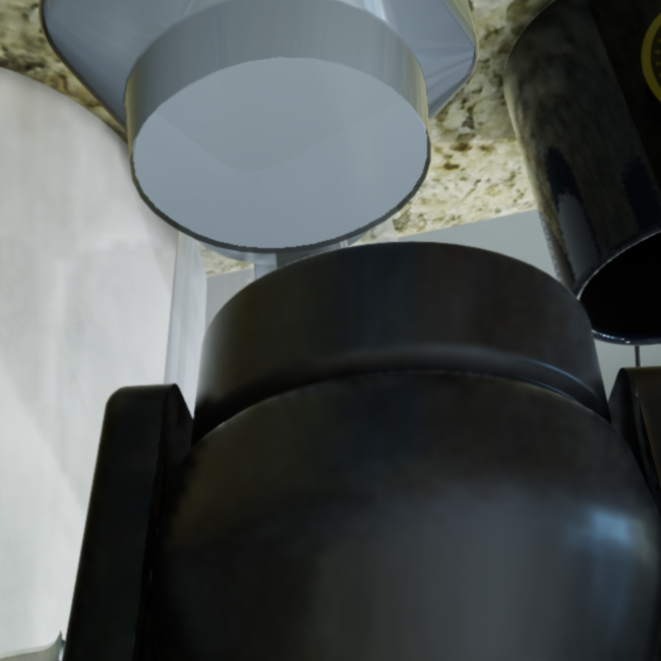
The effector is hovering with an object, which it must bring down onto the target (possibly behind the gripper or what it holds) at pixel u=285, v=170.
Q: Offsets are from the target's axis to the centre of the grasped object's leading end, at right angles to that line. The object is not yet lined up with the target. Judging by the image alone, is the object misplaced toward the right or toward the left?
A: Toward the right
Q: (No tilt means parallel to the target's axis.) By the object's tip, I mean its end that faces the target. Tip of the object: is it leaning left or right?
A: Right.
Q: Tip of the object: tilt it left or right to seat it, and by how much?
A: Left by 5°
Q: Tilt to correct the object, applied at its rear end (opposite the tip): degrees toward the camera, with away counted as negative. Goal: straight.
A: -5°
